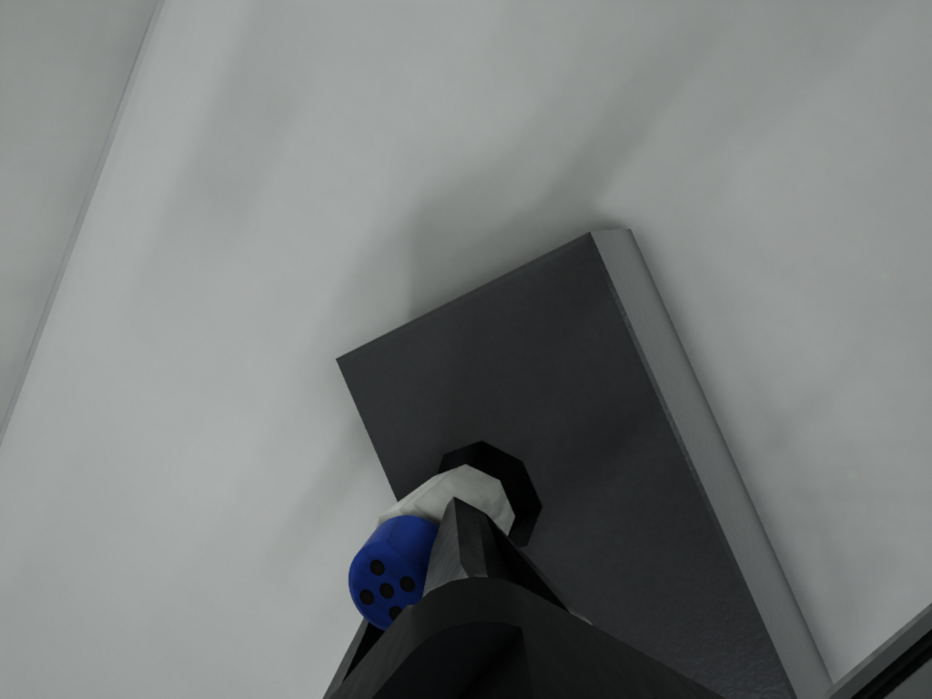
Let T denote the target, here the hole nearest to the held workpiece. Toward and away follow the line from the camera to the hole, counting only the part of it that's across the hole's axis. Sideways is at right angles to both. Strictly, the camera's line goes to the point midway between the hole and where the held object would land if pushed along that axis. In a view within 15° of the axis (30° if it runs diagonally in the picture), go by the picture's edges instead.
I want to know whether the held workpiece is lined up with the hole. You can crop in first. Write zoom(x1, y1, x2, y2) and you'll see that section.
zoom(260, 350, 580, 670)
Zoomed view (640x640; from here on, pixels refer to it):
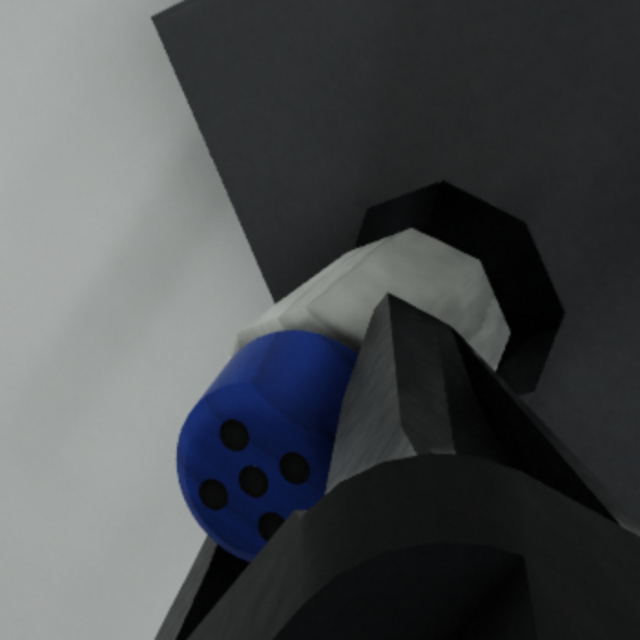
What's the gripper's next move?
Swing the held workpiece's back end 7.8 degrees farther from the camera, pivoting on its leading end. Move the held workpiece 2.8 mm closer to the camera. Then slide it straight in.
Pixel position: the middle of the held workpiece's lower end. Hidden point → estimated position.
[419, 320]
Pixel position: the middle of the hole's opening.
[449, 298]
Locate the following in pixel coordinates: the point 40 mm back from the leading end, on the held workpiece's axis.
[281, 454]
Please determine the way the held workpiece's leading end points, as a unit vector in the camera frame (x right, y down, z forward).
[0.33, -0.10, 0.94]
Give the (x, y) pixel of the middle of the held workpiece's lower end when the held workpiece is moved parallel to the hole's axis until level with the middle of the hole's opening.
[433, 308]
